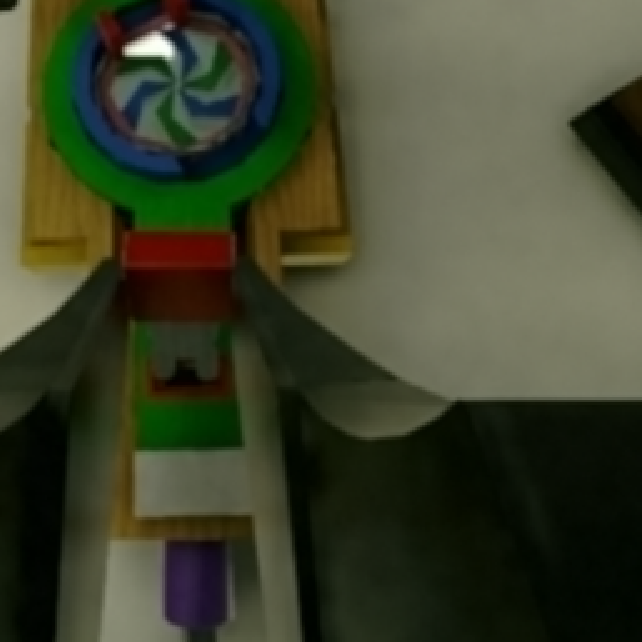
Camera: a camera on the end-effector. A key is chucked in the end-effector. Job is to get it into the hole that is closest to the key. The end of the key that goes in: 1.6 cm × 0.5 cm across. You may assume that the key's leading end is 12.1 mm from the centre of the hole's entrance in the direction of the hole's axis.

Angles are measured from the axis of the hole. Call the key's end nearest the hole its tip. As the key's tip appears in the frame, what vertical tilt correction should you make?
Tip tilted up
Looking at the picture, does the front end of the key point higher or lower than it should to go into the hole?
lower
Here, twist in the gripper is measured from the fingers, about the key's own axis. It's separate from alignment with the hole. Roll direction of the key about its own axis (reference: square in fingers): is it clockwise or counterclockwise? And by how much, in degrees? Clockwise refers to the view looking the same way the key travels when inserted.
Clockwise, 2°
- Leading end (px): (185, 374)
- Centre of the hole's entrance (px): (187, 376)
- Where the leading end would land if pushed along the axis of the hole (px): (187, 374)
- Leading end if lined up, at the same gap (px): (186, 375)
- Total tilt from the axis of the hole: 27°
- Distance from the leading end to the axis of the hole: 0 mm
